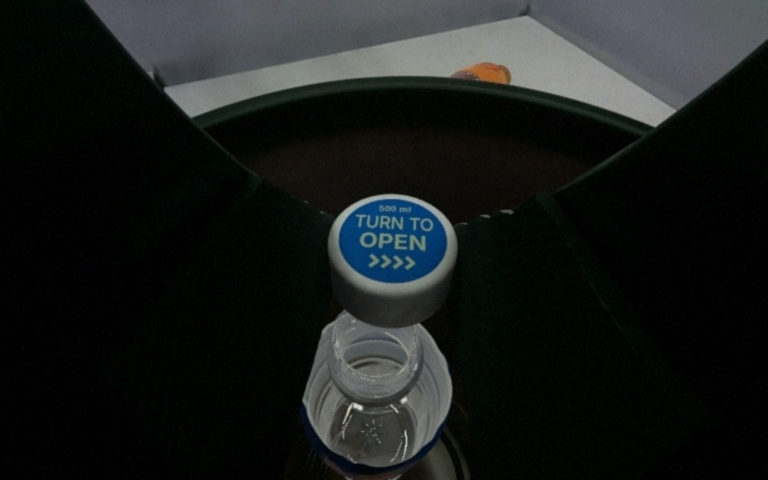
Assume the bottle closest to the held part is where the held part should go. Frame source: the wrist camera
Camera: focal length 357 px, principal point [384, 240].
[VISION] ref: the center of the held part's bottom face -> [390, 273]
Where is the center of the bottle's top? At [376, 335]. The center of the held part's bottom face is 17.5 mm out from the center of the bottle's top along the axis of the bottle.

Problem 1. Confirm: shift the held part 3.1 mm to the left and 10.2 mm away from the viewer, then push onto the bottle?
Not yet. That move goes the wrong way. Tilt the held part's upper end 2.5° toward the viewer, pivoting on its bottom. Move the held part 3.1 mm to the left and 10.2 mm toward the viewer. Then push it straight on.
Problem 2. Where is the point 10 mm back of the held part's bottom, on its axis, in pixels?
[392, 250]
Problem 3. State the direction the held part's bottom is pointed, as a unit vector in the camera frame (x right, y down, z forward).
[-0.02, 0.63, 0.78]
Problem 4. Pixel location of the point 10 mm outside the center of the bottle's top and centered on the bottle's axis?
[376, 321]
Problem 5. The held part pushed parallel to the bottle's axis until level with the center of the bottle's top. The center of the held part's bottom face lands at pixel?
[388, 303]
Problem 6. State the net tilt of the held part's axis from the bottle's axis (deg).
2.6°
